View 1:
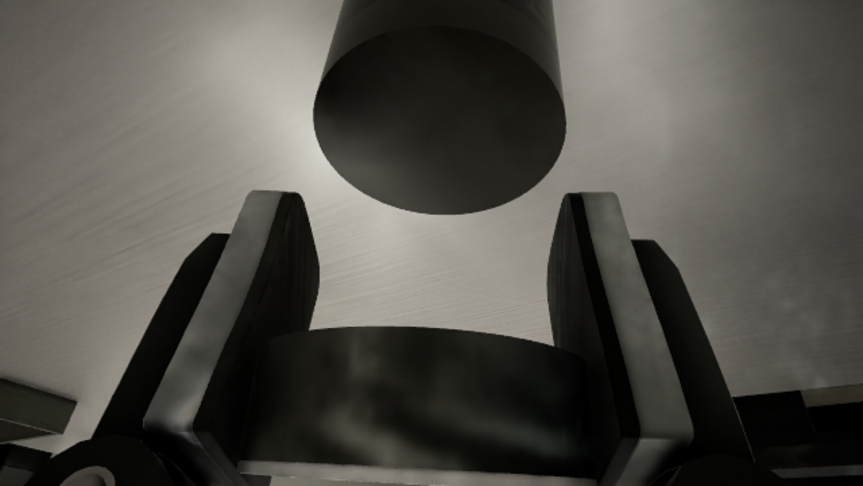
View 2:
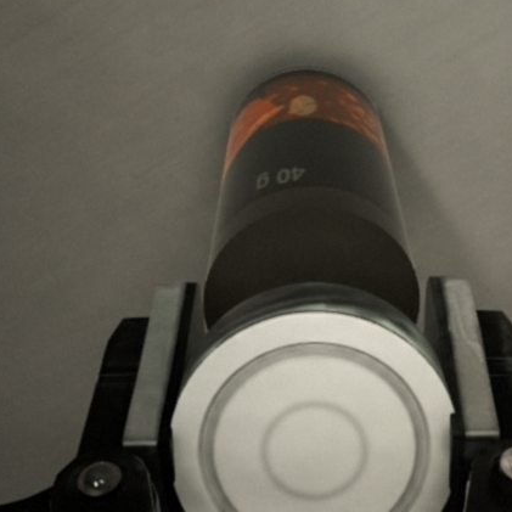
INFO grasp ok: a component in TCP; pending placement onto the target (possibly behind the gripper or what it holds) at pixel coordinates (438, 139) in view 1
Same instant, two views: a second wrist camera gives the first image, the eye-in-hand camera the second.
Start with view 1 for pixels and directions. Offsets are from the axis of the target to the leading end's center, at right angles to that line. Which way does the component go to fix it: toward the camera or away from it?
Toward the camera, 3.5 mm.
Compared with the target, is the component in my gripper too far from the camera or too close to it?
It's too far from the camera.
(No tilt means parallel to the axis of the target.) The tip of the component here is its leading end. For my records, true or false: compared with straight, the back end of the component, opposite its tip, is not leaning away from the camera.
False
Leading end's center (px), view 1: [423, 368]
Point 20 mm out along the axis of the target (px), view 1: [430, 240]
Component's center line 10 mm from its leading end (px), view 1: [418, 453]
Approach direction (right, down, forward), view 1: [0.06, -0.82, 0.57]
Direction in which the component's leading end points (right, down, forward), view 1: [0.05, -0.91, 0.41]
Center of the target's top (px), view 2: [312, 305]
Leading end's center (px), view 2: [314, 410]
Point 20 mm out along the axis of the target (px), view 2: [313, 365]
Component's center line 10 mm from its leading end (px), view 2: [314, 442]
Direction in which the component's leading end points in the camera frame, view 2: [-0.03, -0.20, 0.98]
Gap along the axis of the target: 37.3 mm
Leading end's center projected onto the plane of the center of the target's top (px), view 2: [310, 288]
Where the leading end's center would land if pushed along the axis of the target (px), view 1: [439, 154]
